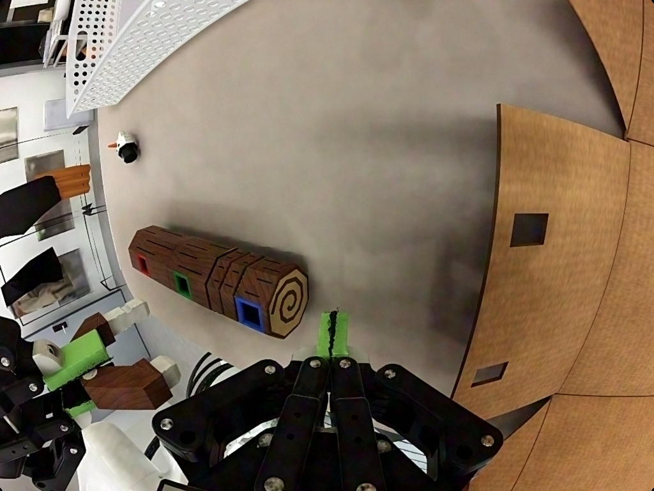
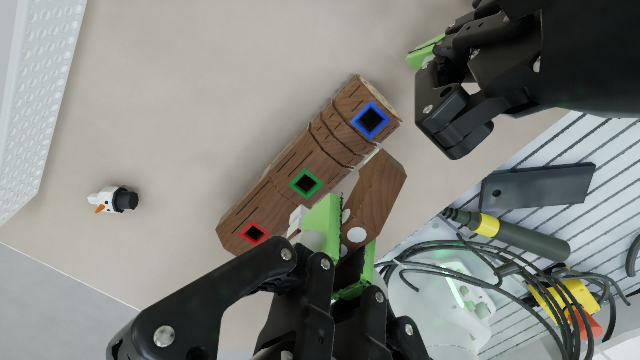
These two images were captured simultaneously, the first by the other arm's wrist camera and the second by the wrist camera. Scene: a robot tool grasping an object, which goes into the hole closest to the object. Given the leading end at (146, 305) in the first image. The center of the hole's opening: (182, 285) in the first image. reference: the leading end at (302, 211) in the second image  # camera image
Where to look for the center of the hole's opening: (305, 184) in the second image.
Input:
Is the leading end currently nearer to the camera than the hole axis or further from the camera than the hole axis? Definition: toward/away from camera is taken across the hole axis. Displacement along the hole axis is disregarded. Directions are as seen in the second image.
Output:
Further
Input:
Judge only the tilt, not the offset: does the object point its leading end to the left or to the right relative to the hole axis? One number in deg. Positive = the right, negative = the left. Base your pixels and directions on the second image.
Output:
0
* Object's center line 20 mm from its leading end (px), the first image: (123, 317)
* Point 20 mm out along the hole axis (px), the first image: (161, 296)
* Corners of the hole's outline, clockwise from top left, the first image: (175, 275), (185, 279), (189, 296), (179, 291)
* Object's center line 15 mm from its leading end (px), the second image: (301, 224)
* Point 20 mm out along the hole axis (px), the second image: (304, 198)
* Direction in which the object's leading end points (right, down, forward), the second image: [0.02, -0.49, 0.87]
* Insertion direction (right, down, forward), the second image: [0.03, -0.50, 0.87]
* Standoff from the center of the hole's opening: 34.2 mm
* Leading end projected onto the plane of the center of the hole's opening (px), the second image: (305, 186)
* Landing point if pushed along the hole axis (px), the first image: (181, 286)
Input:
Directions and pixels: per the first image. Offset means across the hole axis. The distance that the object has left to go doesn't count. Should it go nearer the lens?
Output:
Yes
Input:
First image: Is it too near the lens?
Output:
No
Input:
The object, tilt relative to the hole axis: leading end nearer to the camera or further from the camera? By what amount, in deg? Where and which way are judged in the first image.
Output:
0 degrees
